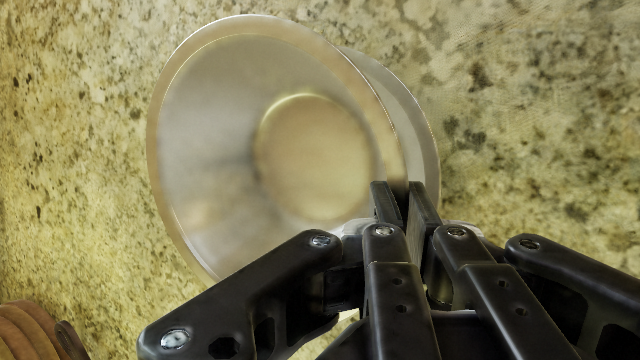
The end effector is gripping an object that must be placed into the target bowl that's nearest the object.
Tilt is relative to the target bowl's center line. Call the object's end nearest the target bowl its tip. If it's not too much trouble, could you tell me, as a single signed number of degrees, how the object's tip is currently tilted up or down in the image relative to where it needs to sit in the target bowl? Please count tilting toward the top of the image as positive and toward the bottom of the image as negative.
+4.8°
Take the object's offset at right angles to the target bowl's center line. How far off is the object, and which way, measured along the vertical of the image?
7.9 mm toward the top
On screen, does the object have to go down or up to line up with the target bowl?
Down
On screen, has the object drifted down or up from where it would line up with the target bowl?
Up
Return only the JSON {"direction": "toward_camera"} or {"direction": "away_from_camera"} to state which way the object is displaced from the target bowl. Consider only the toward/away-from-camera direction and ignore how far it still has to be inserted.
{"direction": "toward_camera"}
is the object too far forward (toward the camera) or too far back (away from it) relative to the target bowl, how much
too far forward, 7.5 mm
